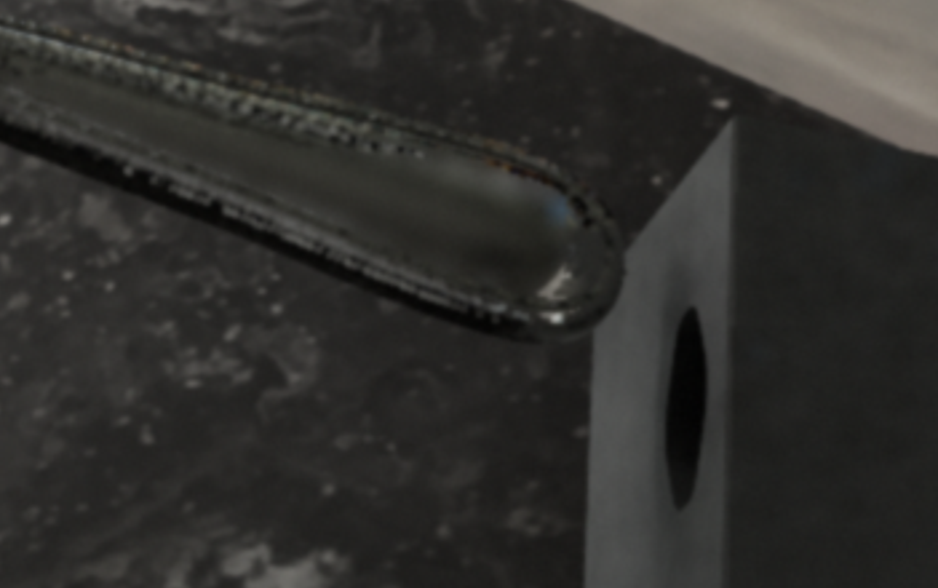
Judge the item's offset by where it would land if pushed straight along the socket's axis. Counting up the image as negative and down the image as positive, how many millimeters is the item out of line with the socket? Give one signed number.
-12.0 mm

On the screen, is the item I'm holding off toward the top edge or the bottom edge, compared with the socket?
top

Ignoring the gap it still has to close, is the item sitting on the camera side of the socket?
No

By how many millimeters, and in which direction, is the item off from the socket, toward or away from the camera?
11.0 mm away from the camera

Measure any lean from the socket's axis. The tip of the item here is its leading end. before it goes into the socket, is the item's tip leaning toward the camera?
no

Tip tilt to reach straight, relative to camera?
4° toward the camera.

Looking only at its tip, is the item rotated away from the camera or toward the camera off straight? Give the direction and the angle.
Away from the camera, 4°

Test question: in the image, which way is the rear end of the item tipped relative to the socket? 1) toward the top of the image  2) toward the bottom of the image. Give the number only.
1

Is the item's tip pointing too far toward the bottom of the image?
Yes
